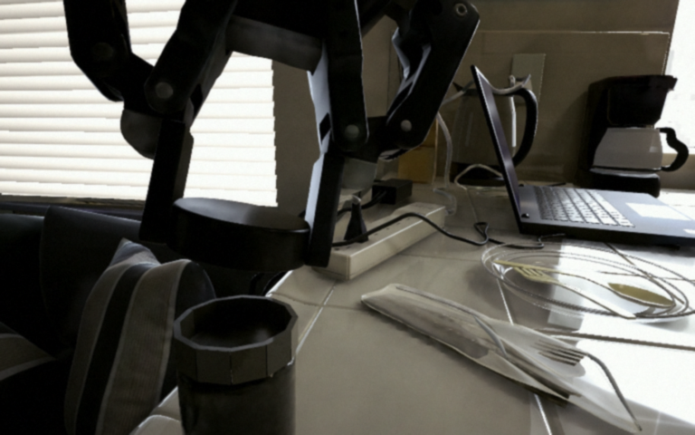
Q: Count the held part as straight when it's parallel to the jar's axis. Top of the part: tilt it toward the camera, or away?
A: Toward
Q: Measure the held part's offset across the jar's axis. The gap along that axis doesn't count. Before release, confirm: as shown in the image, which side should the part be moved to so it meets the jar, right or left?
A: Left
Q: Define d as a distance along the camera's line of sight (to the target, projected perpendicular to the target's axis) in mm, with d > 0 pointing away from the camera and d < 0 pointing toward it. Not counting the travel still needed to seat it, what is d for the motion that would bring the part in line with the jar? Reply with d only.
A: -6.7
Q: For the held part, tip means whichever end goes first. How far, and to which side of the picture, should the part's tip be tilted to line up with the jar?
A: 12.0° to the right
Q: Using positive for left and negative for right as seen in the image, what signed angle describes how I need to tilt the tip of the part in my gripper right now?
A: -12.0°
